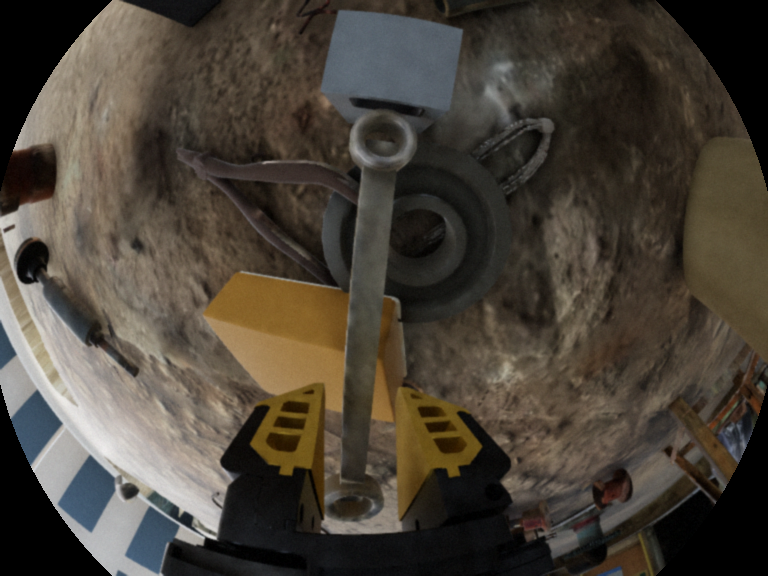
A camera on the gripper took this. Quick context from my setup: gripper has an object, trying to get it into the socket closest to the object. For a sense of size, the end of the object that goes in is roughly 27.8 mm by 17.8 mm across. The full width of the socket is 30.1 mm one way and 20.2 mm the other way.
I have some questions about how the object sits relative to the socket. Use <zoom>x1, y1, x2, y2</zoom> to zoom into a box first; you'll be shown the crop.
<zoom>240, 50, 510, 320</zoom>
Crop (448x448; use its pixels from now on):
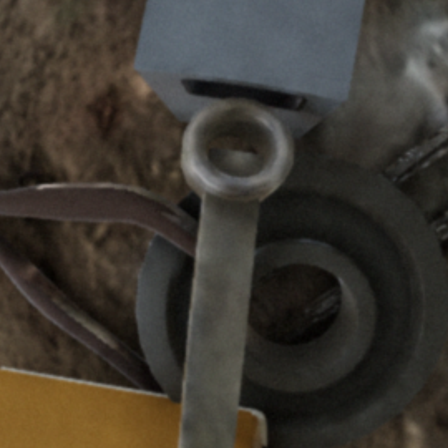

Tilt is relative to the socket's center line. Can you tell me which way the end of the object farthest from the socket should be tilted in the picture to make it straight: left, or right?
Left

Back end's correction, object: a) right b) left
b

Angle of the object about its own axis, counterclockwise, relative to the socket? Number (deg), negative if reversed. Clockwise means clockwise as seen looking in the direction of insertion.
-8

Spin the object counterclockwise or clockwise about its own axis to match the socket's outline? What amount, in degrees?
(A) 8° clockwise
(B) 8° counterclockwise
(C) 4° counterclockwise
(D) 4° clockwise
B

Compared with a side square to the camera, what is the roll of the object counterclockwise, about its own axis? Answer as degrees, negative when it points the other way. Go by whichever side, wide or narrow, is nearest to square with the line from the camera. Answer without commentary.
-8

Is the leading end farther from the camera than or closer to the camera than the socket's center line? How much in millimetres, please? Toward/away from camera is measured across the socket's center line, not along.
Unclear from this view: somewhere between 8.0 mm closer and 2.0 mm farther. I'd look again from closer, or from another side.

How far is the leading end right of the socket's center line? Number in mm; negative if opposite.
-0.5

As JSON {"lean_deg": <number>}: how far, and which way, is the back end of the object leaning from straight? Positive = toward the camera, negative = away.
{"lean_deg": 17}

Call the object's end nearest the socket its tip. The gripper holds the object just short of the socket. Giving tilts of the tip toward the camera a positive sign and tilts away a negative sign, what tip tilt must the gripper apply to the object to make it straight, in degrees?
+17°

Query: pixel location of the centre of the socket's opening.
(244, 94)

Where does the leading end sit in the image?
(239, 108)

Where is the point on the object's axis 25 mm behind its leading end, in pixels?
(231, 193)

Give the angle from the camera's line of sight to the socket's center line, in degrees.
78

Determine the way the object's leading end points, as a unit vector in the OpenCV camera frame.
[0.08, -0.99, -0.15]

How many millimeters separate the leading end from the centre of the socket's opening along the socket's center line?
4.6 mm

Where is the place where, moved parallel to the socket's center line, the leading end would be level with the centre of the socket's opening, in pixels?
(242, 92)

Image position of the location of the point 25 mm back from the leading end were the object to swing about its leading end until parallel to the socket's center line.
(224, 196)
